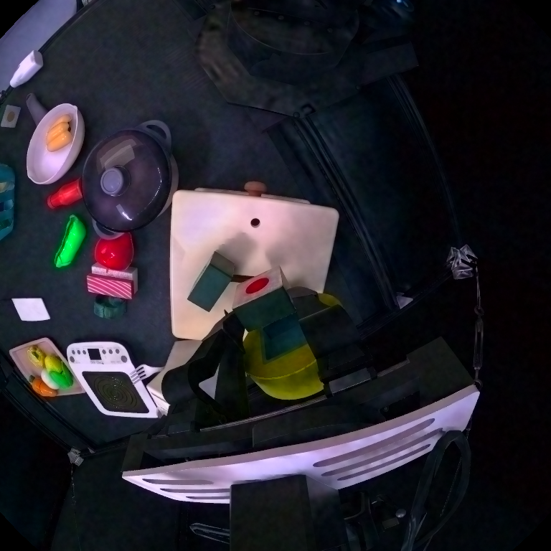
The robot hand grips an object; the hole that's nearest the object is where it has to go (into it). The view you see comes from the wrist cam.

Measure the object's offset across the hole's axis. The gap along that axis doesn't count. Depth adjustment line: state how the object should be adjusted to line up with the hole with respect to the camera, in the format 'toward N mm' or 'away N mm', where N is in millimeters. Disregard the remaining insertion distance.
toward 16.0 mm
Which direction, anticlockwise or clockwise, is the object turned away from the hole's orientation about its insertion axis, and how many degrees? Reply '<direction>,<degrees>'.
clockwise,4
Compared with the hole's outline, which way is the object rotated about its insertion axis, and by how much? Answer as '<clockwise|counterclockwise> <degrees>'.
clockwise 4
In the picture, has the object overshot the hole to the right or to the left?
It has overshot to the left.
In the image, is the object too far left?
Yes
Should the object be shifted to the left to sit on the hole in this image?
No
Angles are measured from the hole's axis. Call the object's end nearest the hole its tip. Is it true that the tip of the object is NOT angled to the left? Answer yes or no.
no
